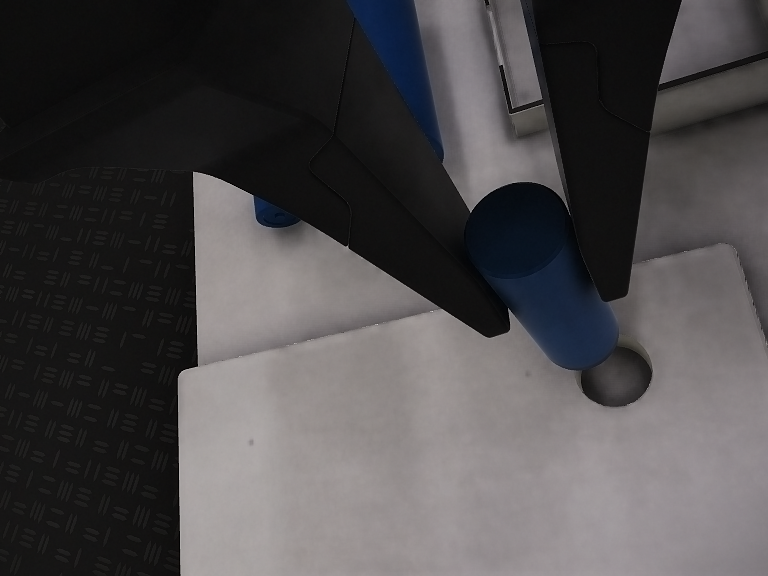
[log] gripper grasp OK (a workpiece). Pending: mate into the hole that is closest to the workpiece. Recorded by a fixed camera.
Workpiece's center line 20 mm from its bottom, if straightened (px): (566, 307)
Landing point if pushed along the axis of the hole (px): (588, 354)
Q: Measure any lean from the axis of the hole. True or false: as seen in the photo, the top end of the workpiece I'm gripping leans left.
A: True
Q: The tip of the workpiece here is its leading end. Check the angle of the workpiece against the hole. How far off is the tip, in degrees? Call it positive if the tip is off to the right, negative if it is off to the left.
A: +4°
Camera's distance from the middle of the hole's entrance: 16.8 cm
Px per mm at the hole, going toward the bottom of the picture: 4.4
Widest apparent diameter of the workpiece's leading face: 80 px
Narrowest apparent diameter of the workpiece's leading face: 73 px
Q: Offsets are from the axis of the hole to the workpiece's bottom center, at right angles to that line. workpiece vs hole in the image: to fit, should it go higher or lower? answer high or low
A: low
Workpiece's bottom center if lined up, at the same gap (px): (605, 350)
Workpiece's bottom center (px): (578, 333)
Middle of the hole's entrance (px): (612, 369)
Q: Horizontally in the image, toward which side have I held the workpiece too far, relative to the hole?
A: The left.
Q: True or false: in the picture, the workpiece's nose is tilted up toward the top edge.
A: False
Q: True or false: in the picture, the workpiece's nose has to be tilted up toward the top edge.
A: True
